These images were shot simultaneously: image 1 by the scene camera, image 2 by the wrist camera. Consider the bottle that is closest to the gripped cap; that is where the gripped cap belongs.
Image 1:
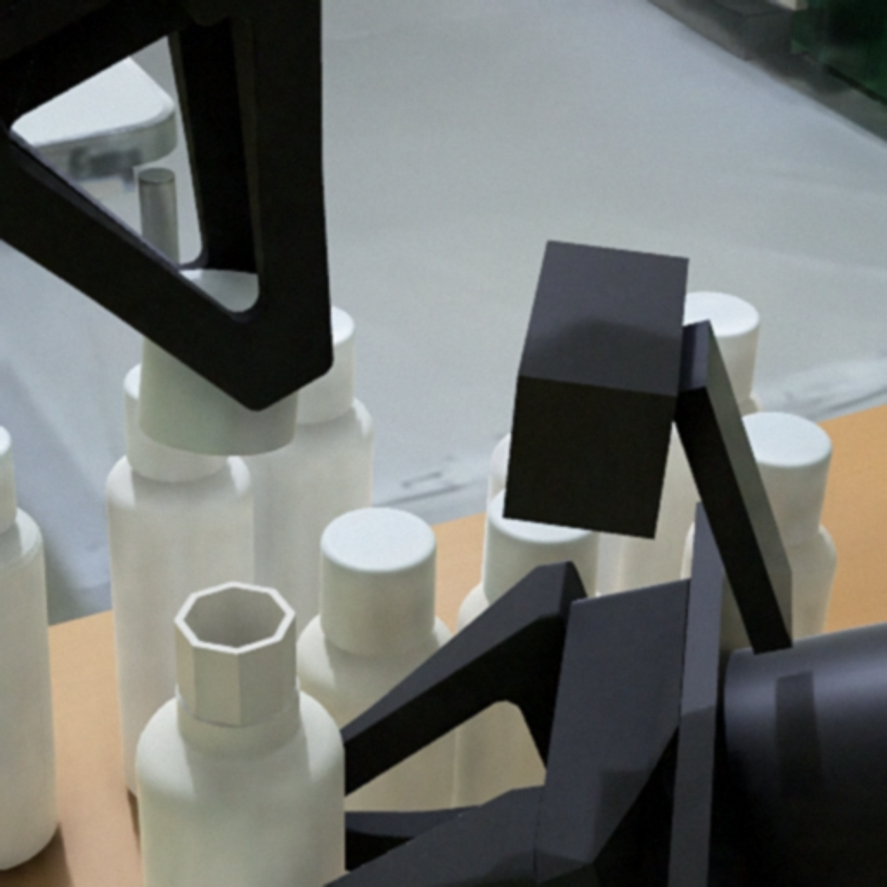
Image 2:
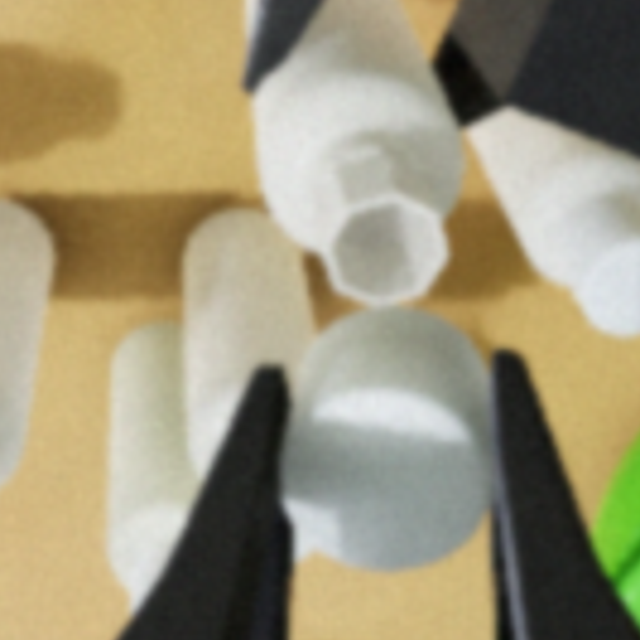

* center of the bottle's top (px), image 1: x=235, y=616
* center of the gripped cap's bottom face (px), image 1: x=216, y=428
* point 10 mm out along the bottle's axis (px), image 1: x=233, y=568
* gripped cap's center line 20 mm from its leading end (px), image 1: x=225, y=308
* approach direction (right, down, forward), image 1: [-0.03, 0.85, 0.53]
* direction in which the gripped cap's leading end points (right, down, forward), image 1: [-0.11, 0.93, 0.34]
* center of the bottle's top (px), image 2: x=386, y=251
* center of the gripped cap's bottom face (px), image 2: x=393, y=393
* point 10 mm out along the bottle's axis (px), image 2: x=395, y=285
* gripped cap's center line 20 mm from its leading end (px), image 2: x=386, y=475
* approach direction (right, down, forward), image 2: [-0.14, -0.49, 0.86]
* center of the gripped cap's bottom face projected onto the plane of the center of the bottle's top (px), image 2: x=360, y=261
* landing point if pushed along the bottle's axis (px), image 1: x=222, y=604
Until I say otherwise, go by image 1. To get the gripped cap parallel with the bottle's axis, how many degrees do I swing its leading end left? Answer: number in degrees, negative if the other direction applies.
-6
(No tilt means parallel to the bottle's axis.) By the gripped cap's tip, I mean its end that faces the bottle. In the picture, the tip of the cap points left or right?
left
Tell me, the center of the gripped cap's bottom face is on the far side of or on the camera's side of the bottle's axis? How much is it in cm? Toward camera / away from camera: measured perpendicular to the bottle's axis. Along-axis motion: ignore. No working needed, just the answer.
far side, 0.36 cm
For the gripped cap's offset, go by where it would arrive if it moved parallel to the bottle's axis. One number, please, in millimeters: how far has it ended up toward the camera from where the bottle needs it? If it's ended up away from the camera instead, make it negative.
-3.6 mm
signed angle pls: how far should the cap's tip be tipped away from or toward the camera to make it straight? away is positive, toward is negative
+12°
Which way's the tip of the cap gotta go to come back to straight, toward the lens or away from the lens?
Away
